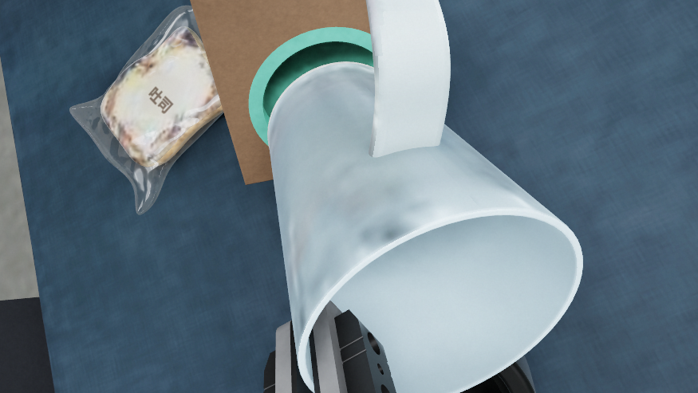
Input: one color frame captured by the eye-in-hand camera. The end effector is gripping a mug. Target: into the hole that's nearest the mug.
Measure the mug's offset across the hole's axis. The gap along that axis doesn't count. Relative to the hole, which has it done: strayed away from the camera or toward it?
toward

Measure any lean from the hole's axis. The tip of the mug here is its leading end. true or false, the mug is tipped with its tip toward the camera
false

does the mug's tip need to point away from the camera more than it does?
no

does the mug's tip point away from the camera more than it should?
yes

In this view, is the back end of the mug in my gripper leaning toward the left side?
No

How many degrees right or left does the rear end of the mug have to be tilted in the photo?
5° left.
